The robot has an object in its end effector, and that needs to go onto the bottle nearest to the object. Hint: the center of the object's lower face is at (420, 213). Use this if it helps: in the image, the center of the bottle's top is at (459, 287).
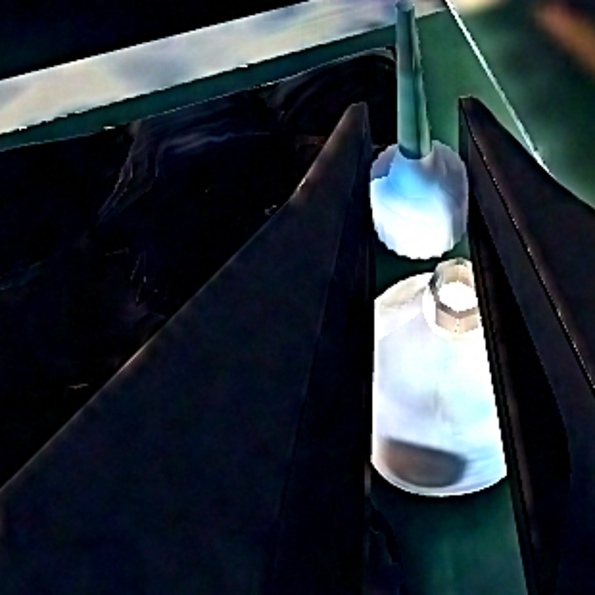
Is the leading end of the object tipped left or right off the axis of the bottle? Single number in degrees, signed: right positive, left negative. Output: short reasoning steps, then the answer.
Leading end at (420, 213)
30 mm back along its center line: (411, 93)
If it were straight, that would be at (425, 97)
The difference has a component of 15.3 px left
At about 7.22 px/mm, that's 15.3 / 7.22 = 2.1 mm
Its tail end leans asin(2.1 / 30) = 4° that way, so its leading end points right
Answer: 4
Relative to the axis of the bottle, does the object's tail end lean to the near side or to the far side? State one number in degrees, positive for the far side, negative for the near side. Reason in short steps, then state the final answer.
If it were straight, the object would be seen about 30° from end-on
It's seen about 31° from end-on
Its tail end leans 31 - 30 = 1° to the far side, so its leading end points to the near side
Answer: 1
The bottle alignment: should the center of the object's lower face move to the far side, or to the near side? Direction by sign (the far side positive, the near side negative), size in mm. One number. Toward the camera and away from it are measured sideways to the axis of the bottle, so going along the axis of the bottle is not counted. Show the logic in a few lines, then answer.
Leading end at (420, 213), bottle at (459, 287)
Gap along the axis ≈ 34.4 mm
Pushed straight on, it lands at (416, 305)
Its miss has a component of 24.0 px to the near side
Scale that way ≈ 5.08 px/mm
Offset = 24.0 / 5.08 = 4.7 mm
Answer: 4.7
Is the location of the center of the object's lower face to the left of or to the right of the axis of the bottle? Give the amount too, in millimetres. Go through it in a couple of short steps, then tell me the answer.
Leading end at (420, 213), bottle at (459, 287)
Gap along the axis ≈ 34.4 mm
Pushed straight on, it lands at (416, 305)
Its miss has a component of 41.2 px left
Scale that way ≈ 5.02 px/mm
Offset = 41.2 / 5.02 = 8.2 mm
Answer: Left, 8.2 mm
